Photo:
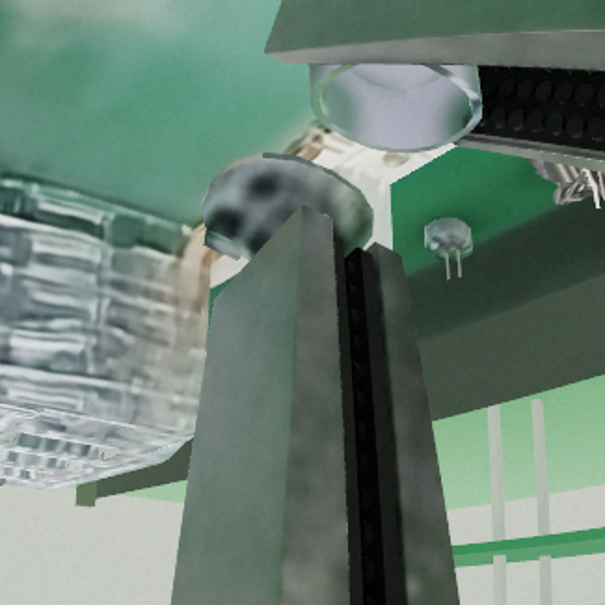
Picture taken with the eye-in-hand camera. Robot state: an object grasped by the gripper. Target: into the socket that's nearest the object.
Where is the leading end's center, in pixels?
(288, 214)
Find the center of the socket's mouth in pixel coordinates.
(398, 107)
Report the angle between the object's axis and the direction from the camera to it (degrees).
44°
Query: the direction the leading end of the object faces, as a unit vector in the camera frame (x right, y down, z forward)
[0.02, -0.78, 0.63]
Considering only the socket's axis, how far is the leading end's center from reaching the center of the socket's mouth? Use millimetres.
19 mm
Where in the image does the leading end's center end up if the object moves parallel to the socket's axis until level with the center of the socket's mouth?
(290, 102)
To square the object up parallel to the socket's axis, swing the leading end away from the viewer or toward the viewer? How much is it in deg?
Toward, 18°
